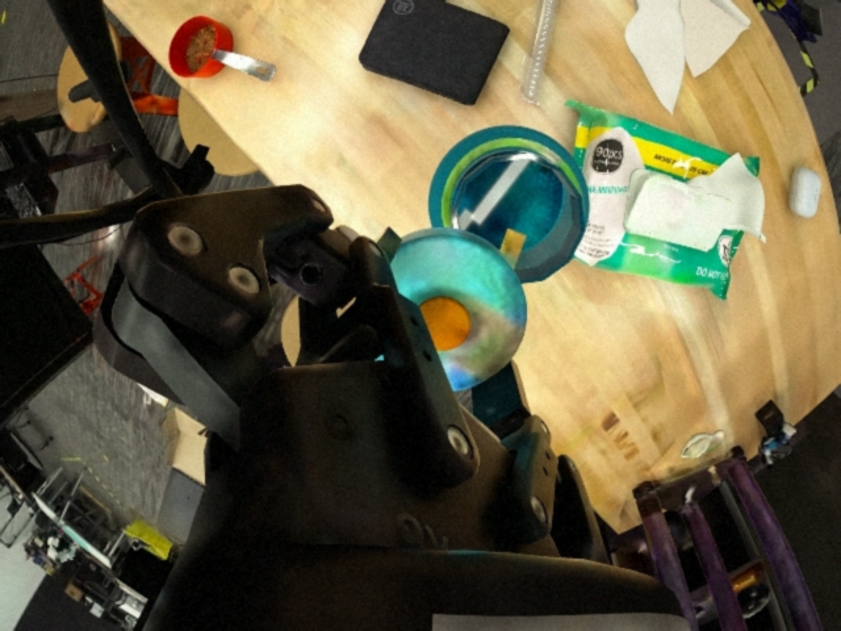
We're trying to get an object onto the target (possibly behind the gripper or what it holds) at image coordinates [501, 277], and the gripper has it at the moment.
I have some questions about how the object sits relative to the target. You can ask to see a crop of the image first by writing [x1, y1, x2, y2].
[320, 180, 560, 420]
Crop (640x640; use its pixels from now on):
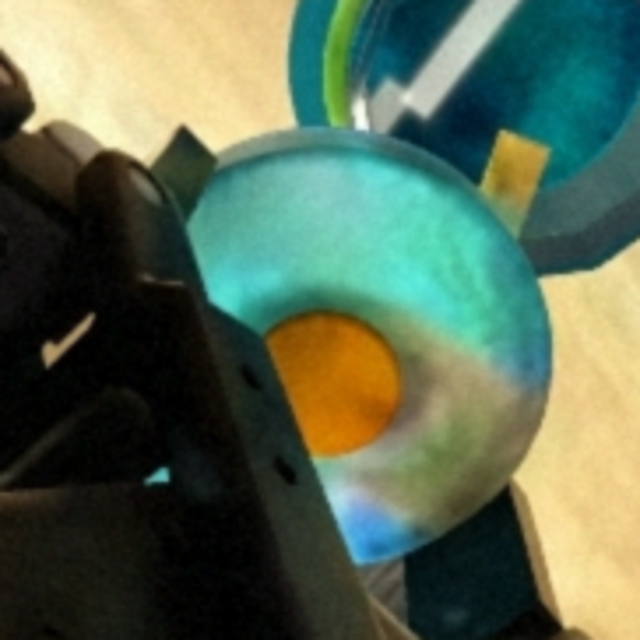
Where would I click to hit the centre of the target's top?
[484, 260]
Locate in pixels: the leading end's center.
[322, 337]
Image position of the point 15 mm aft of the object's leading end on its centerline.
[324, 376]
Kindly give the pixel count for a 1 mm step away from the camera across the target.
5.4
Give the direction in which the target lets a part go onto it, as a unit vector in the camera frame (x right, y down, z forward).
[0.12, -0.45, 0.88]
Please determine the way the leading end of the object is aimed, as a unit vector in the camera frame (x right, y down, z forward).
[0.04, -0.40, 0.91]
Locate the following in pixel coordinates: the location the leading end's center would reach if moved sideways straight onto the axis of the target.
[493, 300]
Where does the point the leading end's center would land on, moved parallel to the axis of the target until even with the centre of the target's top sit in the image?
[329, 295]
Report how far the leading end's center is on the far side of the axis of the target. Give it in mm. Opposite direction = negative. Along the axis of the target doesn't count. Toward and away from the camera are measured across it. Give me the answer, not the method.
6
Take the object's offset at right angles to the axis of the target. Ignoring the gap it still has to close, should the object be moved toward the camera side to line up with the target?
Yes
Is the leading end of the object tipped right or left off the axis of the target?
left
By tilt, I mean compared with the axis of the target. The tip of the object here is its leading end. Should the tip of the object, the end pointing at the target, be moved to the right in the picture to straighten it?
Yes
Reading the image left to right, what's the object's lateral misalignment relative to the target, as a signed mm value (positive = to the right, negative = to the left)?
-27 mm
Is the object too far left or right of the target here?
left
